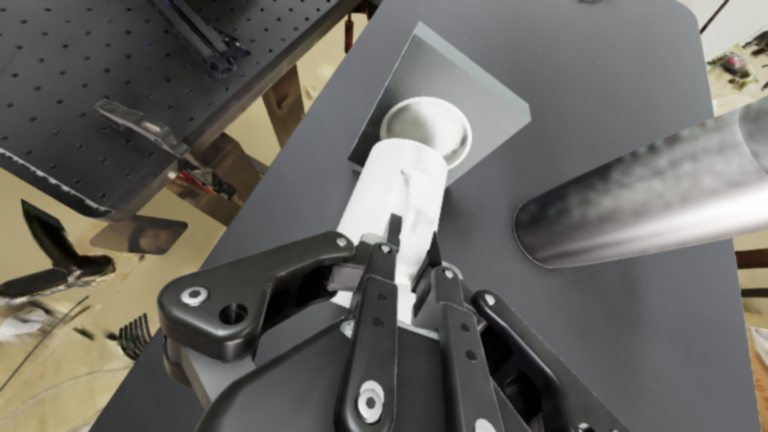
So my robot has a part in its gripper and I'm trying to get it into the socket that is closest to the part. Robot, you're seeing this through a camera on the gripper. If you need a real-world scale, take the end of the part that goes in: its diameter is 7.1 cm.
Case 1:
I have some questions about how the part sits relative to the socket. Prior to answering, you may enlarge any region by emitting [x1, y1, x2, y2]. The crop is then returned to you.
[330, 40, 520, 230]
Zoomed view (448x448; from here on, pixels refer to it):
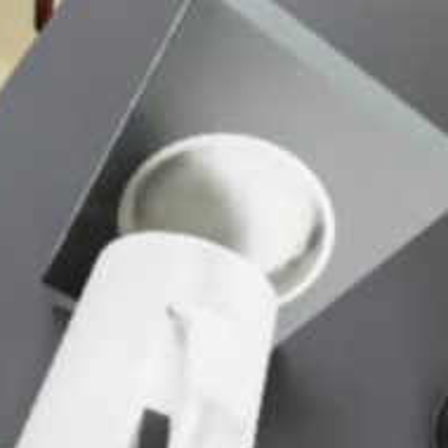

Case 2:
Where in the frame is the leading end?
(186, 286)

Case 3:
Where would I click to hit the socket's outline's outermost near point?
(245, 145)

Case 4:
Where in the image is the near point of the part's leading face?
(195, 234)

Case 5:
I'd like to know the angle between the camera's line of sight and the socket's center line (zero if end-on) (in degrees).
38

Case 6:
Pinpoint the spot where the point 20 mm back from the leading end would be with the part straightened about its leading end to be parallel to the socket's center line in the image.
(176, 324)

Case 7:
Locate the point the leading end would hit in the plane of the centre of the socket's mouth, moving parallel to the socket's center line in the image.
(192, 261)

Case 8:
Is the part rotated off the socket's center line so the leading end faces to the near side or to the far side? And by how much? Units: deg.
18° to the near side

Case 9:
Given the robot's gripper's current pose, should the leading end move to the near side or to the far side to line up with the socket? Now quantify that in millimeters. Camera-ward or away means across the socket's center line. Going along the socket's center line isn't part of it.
13.6 mm to the near side

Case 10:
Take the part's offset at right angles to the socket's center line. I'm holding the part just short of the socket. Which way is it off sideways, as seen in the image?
Left.

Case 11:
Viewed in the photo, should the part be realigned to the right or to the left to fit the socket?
Right

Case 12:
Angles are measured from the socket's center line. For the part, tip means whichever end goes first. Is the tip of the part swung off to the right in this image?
Yes.

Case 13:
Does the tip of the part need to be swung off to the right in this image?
No.
